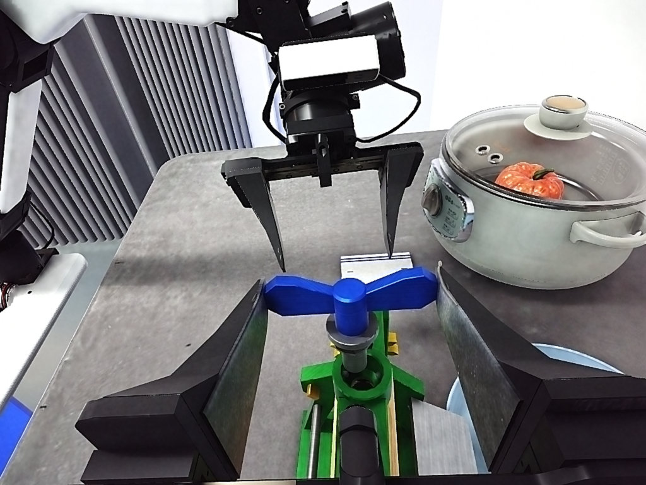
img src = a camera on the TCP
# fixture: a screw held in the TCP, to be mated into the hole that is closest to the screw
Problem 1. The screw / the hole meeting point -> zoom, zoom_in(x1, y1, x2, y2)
zoom_in(300, 290, 430, 420)
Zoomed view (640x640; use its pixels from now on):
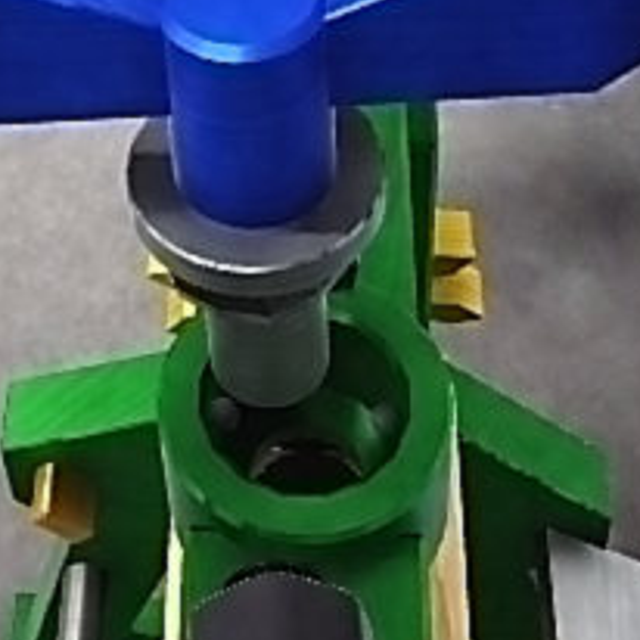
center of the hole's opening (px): (303, 396)
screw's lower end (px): (270, 365)
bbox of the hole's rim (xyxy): [205, 310, 403, 490]
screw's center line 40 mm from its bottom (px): (249, 91)
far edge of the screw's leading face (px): (268, 316)
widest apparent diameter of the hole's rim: 199 px
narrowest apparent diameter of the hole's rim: 180 px
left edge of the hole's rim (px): (203, 398)
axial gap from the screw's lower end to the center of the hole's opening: 1.3 mm
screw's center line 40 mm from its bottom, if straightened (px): (257, 122)
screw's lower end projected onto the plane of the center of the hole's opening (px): (270, 372)
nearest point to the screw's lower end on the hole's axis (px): (303, 389)

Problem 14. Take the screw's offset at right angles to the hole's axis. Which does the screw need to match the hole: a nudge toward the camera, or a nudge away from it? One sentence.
It needs a nudge toward the camera.

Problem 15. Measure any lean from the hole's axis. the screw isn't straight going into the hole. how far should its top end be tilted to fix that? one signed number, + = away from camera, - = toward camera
-5°

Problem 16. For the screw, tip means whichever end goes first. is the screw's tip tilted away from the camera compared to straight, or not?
no

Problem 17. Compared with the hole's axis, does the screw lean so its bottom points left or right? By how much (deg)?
right, 1°

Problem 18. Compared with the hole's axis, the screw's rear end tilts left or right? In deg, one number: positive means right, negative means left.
-1

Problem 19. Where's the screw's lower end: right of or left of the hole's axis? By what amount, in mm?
left, 3.2 mm

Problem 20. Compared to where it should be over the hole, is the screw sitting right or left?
left
